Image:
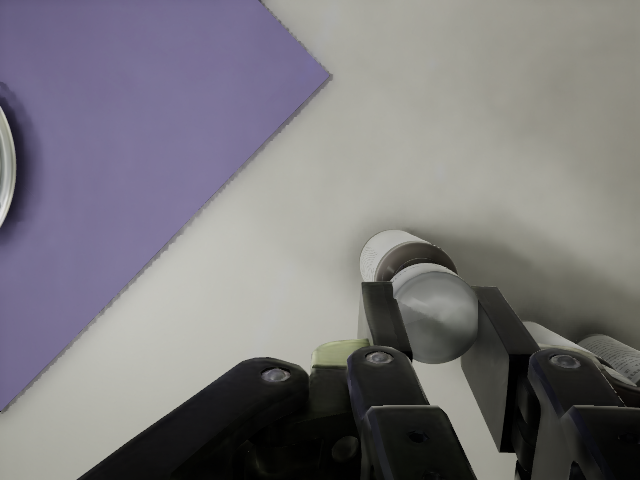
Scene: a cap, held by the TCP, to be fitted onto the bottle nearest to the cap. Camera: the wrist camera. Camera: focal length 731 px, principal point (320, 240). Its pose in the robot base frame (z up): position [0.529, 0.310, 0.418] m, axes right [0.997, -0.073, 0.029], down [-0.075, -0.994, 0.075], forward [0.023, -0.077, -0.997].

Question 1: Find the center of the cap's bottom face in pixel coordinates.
(425, 307)
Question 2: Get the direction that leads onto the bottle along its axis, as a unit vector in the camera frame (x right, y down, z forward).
[-0.03, -0.07, 1.00]
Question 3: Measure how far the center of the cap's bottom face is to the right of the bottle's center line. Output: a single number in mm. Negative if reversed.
-3.7
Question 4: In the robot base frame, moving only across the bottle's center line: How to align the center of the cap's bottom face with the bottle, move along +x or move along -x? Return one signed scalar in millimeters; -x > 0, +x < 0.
-3.8
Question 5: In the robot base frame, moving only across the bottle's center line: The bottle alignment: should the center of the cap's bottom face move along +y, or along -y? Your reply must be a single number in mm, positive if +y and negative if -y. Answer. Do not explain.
0.7
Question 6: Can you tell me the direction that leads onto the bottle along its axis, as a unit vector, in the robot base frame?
[0.00, 0.00, -1.00]
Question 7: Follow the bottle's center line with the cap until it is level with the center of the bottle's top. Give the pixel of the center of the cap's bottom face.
(409, 292)
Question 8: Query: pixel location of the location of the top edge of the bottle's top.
(423, 259)
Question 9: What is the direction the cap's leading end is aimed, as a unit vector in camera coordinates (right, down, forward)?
[-0.04, -0.10, 0.99]
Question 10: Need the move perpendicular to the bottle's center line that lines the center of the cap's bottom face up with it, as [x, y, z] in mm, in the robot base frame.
[3.8, 0.7, 0.0]
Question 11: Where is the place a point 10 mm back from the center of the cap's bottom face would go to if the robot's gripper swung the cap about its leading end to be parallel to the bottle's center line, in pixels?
(432, 314)
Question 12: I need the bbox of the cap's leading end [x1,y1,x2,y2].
[380, 263, 469, 350]
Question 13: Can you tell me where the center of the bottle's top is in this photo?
(423, 289)
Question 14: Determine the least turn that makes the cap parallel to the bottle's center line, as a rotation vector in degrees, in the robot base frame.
[-1, 0, 0]
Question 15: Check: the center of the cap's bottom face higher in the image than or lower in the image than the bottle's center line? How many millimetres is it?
1.0 mm lower
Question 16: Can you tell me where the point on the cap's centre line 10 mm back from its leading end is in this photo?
(433, 315)
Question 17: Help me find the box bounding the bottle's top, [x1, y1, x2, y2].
[394, 259, 452, 318]
